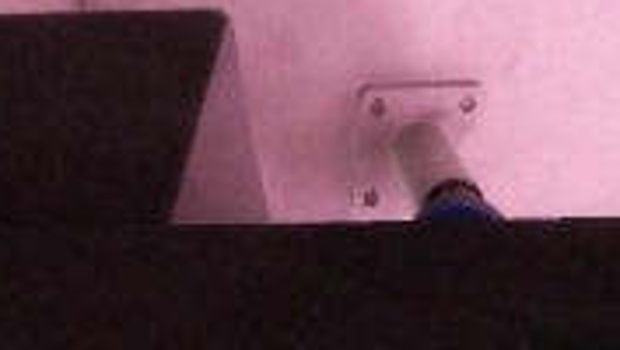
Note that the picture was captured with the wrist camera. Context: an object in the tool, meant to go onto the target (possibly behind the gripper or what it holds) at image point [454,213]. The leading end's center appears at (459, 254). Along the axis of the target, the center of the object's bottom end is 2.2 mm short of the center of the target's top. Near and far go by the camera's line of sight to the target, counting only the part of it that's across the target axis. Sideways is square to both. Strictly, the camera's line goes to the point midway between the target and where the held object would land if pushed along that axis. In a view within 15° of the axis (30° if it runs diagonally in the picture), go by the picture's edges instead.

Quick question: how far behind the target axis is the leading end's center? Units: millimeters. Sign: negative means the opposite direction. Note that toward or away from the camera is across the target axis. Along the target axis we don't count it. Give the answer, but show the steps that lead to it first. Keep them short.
Leading end at (459, 254), target at (454, 213)
Gap along the axis ≈ 2.2 mm
Pushed straight on, it lands at (454, 243)
Its miss has a component of 25.0 px away from the viewer
Scale that way ≈ 7.4 px/mm
Offset = 25.0 / 7.4 = 3.4 mm
Answer: 3.4
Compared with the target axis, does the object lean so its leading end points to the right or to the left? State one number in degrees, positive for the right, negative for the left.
10
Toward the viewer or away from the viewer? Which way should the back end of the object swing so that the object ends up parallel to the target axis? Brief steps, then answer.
Leading end at (459, 254)
10 mm back along its center line: (462, 293)
If it were straight, that would be at (486, 305)
The difference has a component of 20.4 px toward the viewer
At about 7.92 px/mm, that's 20.4 / 7.92 = 2.6 mm
Its back end leans asin(2.6 / 10) = 15° that way, so its leading end points away from the viewer
Answer: Away
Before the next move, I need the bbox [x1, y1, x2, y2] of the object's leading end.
[399, 192, 519, 316]
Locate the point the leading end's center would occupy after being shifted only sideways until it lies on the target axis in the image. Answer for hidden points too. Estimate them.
(460, 223)
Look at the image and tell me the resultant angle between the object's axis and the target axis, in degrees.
18
